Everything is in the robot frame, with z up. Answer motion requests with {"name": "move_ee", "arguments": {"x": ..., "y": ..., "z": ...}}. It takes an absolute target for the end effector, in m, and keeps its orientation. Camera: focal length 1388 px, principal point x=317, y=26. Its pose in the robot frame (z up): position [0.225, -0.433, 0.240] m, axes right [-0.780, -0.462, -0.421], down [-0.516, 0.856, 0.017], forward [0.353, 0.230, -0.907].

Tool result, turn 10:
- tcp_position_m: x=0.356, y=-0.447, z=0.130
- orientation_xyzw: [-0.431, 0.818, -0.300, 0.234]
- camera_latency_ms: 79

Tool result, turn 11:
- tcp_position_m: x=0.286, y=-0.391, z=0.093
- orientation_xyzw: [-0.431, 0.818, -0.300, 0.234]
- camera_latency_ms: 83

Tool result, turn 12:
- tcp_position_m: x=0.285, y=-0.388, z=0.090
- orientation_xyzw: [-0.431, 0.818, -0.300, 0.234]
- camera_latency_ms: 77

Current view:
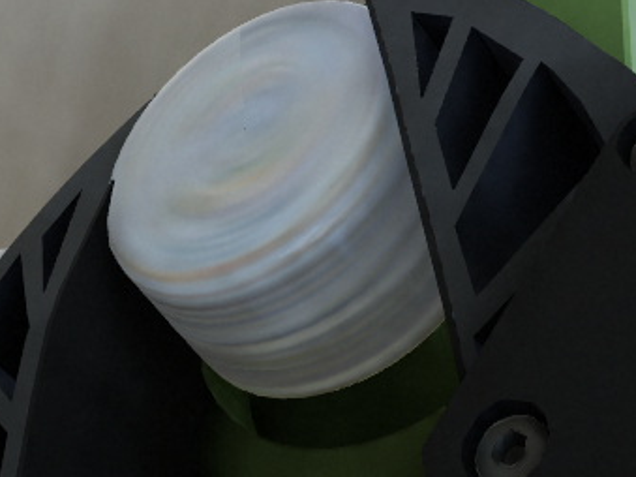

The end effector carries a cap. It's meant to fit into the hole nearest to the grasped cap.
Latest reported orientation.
[-0.431, 0.818, -0.300, 0.234]
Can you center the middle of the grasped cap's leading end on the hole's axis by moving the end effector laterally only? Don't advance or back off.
{"name": "move_ee", "arguments": {"x": 0.283, "y": -0.388, "z": 0.091}}
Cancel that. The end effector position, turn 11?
x=0.286, y=-0.391, z=0.093
